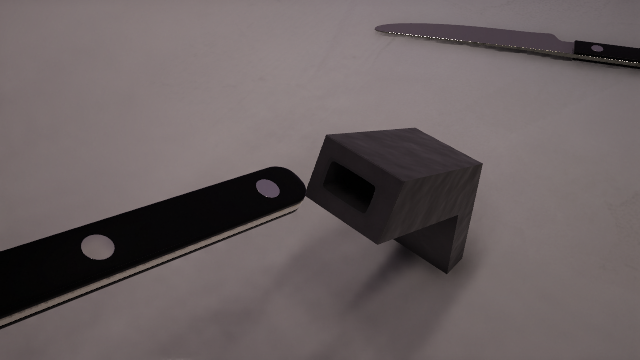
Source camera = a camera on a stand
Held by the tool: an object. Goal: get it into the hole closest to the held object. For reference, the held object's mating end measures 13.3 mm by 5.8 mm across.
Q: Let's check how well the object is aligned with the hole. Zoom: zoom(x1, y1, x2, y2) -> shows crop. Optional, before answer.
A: zoom(90, 10, 380, 300)
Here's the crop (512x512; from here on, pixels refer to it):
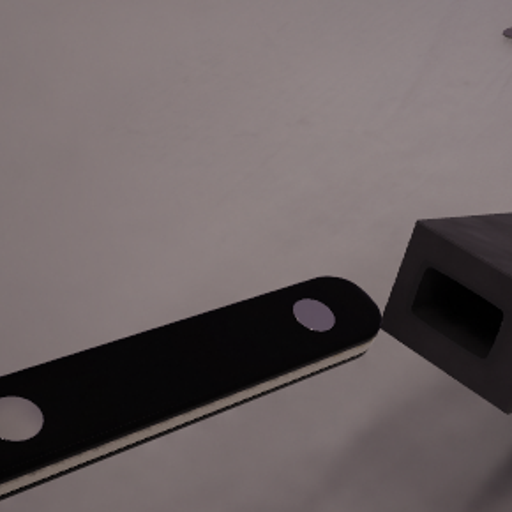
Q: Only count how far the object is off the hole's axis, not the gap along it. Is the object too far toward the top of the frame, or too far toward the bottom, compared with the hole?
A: Too far toward the top
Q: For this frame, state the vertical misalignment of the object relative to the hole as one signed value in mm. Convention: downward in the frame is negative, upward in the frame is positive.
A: +3.5 mm
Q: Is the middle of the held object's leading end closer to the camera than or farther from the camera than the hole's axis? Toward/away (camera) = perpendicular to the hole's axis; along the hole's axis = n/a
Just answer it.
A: Farther
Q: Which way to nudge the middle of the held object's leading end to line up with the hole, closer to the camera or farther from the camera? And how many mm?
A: Closer, 5.0 mm
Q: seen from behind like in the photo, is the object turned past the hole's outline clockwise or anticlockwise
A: clockwise
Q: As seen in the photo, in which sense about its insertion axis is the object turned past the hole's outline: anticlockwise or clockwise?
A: clockwise
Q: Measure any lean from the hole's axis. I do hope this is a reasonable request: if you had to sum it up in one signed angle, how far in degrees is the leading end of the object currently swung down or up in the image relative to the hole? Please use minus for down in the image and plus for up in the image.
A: +7°
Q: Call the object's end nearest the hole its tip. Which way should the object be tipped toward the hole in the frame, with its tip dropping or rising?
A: dropping
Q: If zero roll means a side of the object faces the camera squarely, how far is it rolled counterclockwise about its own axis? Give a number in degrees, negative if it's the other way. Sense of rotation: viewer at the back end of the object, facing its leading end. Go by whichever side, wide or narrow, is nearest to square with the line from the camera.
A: 31
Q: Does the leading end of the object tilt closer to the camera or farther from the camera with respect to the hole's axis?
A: Closer
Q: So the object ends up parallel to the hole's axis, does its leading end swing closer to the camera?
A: No
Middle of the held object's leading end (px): [366, 307]
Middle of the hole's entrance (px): [456, 312]
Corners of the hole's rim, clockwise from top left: [427, 263], [506, 312], [485, 362], [408, 312]
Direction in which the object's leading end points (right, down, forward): [0.67, -0.24, 0.71]
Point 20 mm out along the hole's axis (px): [380, 328]
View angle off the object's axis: 47 deg
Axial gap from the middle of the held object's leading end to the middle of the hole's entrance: 16.1 mm
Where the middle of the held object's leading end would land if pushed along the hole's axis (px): [427, 296]
